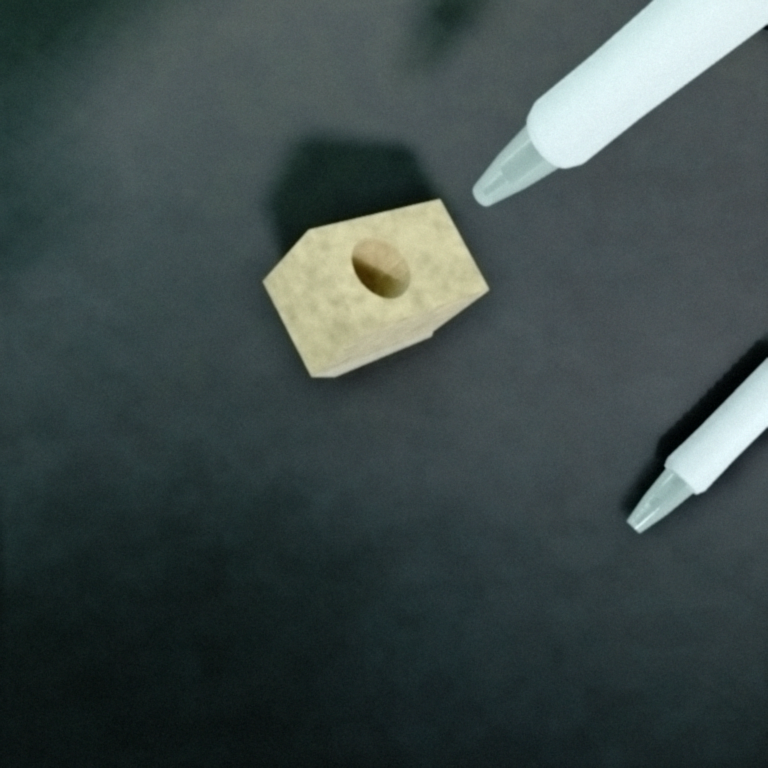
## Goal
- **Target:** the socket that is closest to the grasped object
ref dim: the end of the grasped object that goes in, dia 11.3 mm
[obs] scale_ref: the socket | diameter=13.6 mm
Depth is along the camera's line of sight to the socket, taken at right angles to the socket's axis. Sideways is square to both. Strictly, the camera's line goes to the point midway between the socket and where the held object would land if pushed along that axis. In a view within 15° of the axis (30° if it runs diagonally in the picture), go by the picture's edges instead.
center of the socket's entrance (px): [381, 267]
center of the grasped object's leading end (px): [482, 195]
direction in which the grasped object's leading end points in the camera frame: [-0.55, 0.35, 0.76]
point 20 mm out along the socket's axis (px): [439, 214]
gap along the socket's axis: 30.5 mm
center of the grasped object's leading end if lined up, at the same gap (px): [474, 182]
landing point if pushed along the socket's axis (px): [388, 278]
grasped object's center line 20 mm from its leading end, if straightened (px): [562, 124]
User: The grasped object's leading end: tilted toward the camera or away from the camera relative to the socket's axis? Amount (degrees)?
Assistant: 0.3 degrees toward
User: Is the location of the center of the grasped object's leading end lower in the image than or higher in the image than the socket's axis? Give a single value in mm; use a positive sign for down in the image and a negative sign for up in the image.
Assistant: 2.5
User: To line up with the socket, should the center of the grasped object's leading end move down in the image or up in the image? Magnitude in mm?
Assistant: 2.5 mm up
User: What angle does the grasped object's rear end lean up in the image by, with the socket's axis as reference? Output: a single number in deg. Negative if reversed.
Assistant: -2.0
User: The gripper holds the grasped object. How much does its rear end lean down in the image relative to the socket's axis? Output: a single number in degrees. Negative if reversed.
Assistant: 2.0
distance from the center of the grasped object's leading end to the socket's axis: 2.5 mm
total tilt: 2.0 degrees
